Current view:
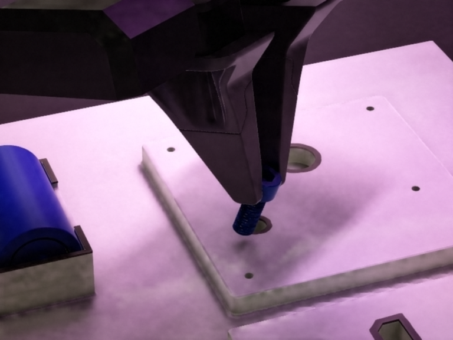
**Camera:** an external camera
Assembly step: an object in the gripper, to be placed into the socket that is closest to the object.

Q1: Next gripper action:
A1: Tilt the object's rear end 17.1° to the left and 5.8° further from the camera, pivoting on its leading end. Shift the object 5 mm to the right and 9 mm further from the camera. Then push it straight in.
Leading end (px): [242, 228]
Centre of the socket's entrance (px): [255, 224]
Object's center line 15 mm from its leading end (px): [254, 200]
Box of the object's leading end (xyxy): [232, 221, 253, 236]
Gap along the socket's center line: 5 mm
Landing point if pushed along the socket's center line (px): [242, 238]
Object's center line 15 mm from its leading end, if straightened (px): [242, 196]
